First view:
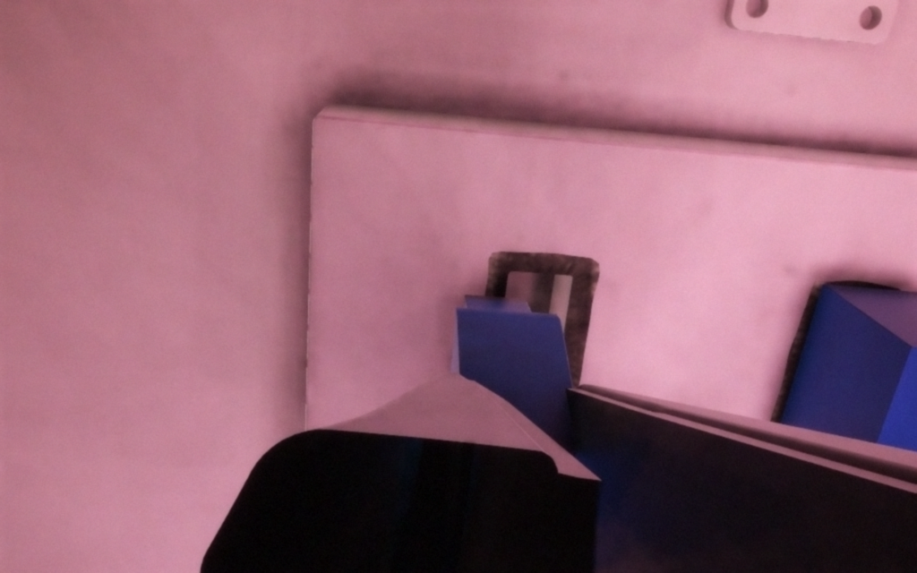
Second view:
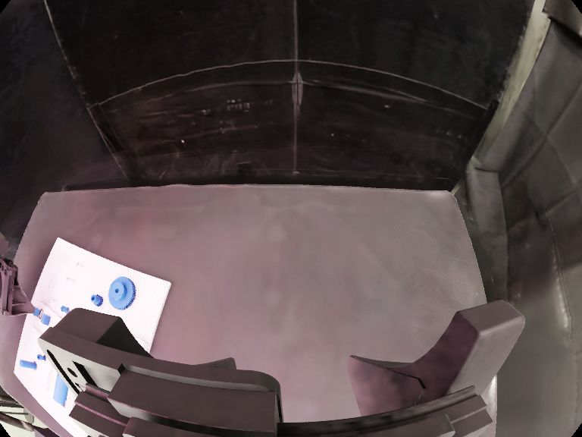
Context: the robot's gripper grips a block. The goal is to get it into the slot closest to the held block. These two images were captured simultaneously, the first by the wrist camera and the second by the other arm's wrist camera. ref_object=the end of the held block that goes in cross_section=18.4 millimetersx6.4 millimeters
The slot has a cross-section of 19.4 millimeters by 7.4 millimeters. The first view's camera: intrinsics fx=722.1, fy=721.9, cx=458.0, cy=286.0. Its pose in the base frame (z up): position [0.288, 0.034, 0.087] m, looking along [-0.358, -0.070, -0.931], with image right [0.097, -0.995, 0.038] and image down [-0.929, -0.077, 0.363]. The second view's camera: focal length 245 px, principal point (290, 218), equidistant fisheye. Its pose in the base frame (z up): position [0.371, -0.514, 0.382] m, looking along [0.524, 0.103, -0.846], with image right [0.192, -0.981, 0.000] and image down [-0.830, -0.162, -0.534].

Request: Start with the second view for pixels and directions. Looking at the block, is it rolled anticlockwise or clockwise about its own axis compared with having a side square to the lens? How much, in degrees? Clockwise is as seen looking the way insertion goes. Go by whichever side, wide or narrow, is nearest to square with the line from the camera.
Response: Hard to tell from this view: probably between 22° clockwise and 34° anticlockwise. A closer look or another angle would help.
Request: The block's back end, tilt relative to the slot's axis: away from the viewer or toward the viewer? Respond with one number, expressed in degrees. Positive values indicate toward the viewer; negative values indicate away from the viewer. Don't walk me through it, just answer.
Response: +1
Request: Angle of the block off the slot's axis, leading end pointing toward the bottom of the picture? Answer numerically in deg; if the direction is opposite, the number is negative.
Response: +7
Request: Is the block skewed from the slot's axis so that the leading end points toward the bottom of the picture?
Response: Yes
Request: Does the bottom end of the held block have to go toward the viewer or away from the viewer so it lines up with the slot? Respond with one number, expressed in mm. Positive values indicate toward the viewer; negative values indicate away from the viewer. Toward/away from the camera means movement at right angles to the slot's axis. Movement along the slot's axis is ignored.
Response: +5.2
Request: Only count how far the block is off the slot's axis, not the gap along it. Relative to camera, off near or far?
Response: Far
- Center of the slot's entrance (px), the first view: (529, 353)
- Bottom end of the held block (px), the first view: (486, 378)
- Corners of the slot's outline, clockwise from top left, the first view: (507, 269), (575, 275), (550, 429), (487, 425)
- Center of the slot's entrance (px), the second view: (40, 313)
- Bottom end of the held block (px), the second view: (38, 313)
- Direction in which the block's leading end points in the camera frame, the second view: [-0.02, 0.64, 0.77]
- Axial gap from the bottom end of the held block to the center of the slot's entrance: 3.3 mm
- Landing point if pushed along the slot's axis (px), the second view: (39, 313)
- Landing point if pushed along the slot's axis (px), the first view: (484, 364)
